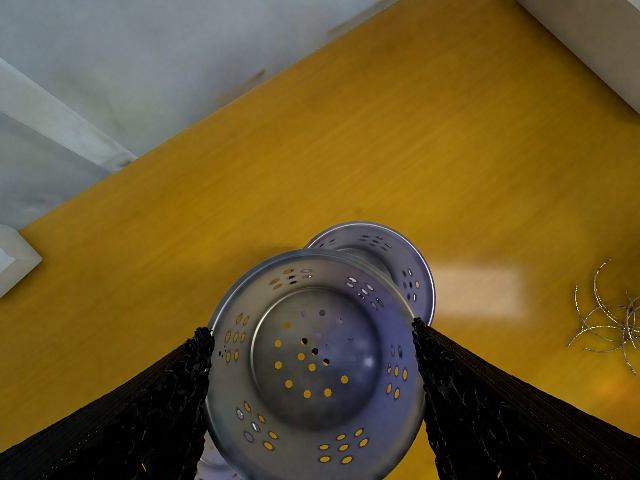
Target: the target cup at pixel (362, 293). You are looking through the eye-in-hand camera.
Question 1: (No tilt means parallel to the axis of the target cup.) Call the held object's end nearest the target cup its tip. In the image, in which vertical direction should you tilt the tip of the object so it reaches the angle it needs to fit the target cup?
Up
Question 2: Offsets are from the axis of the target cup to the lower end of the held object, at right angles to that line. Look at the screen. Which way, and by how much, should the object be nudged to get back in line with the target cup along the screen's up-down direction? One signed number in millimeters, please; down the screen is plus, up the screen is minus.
-25.5 mm
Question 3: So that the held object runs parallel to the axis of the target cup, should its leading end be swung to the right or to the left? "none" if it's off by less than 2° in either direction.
none
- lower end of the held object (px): (315, 351)
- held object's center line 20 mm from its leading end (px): (314, 354)
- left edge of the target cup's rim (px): (293, 293)
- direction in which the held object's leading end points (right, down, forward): [-0.01, 0.34, 0.94]
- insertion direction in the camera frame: [-0.02, 0.17, 0.99]
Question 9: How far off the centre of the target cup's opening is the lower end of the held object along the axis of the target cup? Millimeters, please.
Unclear from nearly end-on: about 0 to 10 mm. A side view would settle it.
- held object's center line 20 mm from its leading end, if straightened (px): (315, 364)
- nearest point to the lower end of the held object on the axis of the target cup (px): (365, 293)
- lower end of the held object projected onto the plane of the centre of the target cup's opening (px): (315, 347)
